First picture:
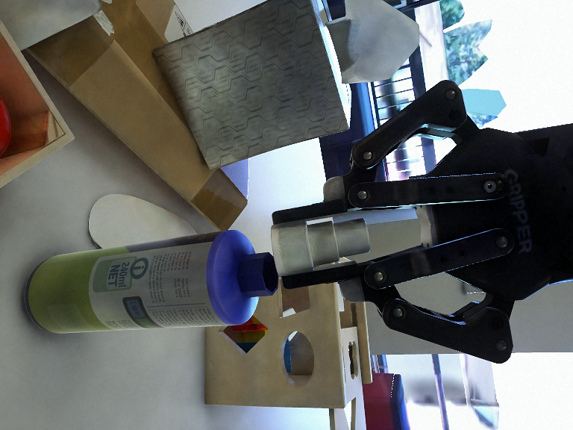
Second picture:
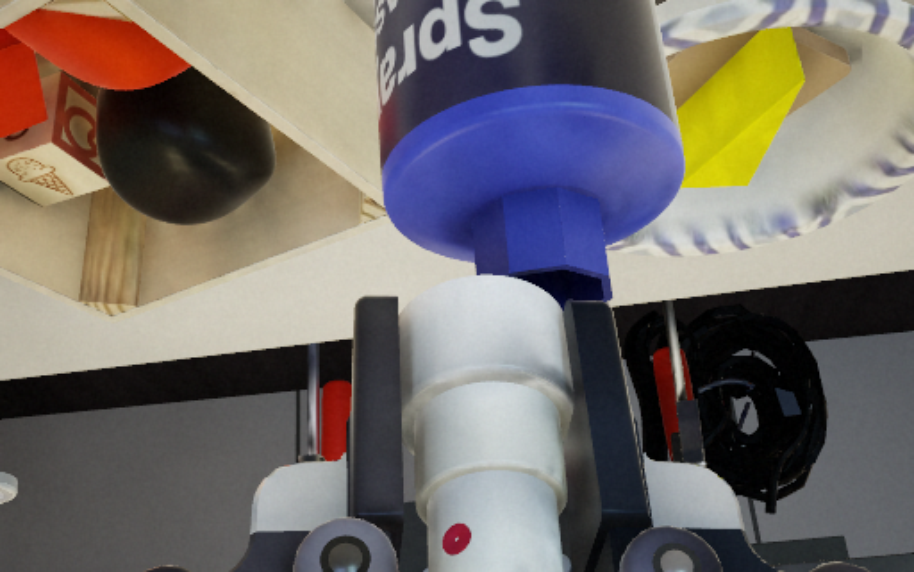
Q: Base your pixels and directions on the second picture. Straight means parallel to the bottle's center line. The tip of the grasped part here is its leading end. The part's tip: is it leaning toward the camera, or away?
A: away

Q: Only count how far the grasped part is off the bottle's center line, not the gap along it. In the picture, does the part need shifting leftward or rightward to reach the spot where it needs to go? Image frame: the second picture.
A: It needs shifting rightward.

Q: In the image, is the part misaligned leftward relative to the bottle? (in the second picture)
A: Yes

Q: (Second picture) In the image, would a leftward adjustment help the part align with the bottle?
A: No
